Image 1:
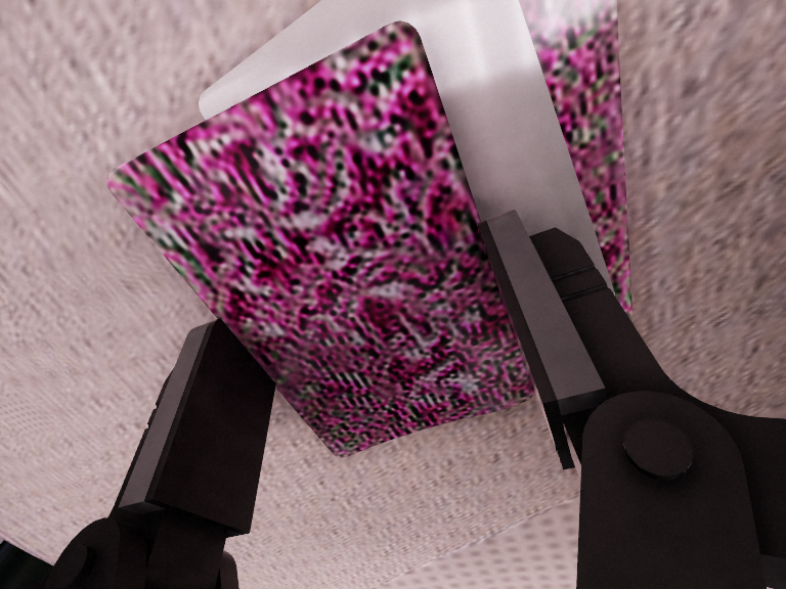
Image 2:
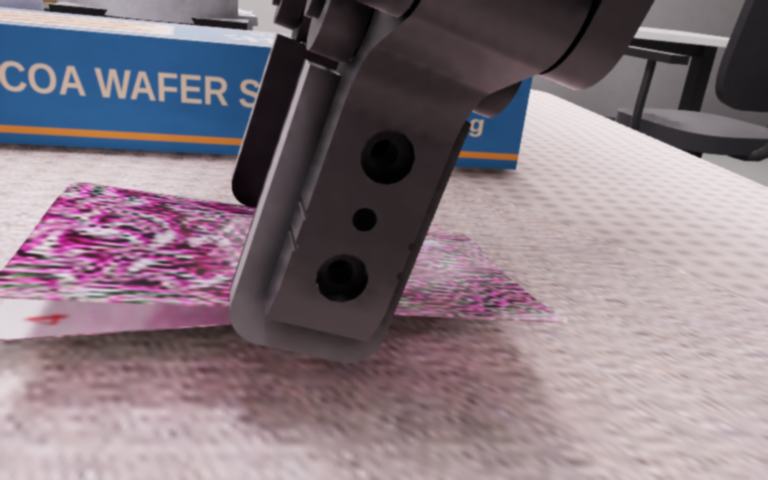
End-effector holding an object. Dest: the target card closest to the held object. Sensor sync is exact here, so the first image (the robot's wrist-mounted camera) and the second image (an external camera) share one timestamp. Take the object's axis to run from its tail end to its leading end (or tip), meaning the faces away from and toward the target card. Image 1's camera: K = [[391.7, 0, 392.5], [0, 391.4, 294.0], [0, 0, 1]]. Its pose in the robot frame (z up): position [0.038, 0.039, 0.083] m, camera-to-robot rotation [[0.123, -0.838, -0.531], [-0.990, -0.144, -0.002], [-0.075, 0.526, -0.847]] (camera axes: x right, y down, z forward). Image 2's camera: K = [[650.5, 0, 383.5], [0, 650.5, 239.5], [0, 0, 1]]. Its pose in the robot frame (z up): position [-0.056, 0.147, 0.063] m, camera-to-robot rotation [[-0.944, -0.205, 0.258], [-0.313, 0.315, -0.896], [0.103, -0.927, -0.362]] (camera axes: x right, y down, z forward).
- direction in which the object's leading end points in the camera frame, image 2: [-0.18, 0.94, 0.28]
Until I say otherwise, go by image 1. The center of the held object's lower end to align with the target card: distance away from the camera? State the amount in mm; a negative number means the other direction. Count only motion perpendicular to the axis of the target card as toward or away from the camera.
-16
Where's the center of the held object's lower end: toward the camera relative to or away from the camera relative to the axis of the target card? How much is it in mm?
away, 16 mm
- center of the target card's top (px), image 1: [434, 228]
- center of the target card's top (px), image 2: [244, 257]
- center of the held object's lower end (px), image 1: [364, 306]
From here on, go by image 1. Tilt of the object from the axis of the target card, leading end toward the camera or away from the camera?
toward
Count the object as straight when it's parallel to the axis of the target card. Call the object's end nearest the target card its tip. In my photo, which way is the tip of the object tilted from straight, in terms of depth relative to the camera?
Toward the camera
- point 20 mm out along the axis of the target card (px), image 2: [247, 167]
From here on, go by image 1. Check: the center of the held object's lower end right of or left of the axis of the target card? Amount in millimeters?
left, 12 mm
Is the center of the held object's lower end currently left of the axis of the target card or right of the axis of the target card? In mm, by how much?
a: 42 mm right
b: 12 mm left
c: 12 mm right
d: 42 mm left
b
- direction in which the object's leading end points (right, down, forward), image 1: [-0.02, -0.57, 0.82]
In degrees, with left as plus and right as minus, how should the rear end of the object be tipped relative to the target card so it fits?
+6.0°
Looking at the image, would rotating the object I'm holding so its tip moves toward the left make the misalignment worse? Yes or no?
Yes
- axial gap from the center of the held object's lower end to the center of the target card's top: 8 mm
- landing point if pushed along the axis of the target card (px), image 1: [369, 286]
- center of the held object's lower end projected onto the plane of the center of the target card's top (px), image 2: [288, 296]
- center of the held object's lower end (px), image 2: [290, 257]
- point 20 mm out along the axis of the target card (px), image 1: [435, 274]
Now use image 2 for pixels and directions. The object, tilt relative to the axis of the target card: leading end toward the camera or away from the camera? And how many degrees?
toward, 4.3 degrees
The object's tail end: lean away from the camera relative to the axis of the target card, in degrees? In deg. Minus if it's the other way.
4.3
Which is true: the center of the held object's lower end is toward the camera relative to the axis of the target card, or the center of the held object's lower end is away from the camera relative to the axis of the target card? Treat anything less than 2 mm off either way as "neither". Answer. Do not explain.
toward
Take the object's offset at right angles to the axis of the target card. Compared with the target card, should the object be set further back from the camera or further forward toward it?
Further back
